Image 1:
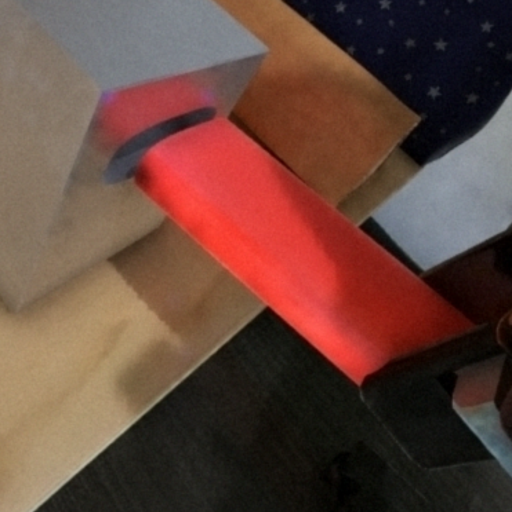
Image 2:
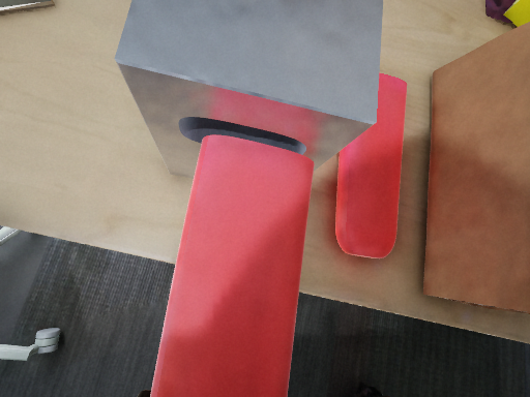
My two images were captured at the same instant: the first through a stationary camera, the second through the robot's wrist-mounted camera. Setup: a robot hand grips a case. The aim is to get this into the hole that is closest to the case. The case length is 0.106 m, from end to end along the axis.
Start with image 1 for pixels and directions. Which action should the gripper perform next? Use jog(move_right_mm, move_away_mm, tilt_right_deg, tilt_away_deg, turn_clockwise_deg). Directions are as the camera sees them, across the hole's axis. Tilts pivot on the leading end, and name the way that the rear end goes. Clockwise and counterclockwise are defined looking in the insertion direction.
jog(-3.0, -6.2, -5, 6, 0)
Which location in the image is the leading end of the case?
[185, 149]
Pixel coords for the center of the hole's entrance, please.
[165, 143]
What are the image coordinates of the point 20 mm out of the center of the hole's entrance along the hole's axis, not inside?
[209, 188]
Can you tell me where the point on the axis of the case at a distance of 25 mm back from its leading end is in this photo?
[243, 199]
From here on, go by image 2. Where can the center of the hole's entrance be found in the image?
[243, 140]
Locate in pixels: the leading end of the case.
[258, 156]
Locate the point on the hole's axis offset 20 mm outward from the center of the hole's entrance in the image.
[234, 192]
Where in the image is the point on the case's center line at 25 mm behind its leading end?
[248, 220]
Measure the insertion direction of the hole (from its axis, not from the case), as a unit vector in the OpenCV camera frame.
[0.14, -0.97, 0.22]
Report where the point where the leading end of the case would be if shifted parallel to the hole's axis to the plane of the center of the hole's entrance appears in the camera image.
[260, 146]
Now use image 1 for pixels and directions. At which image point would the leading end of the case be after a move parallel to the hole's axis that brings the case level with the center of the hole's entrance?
[177, 141]
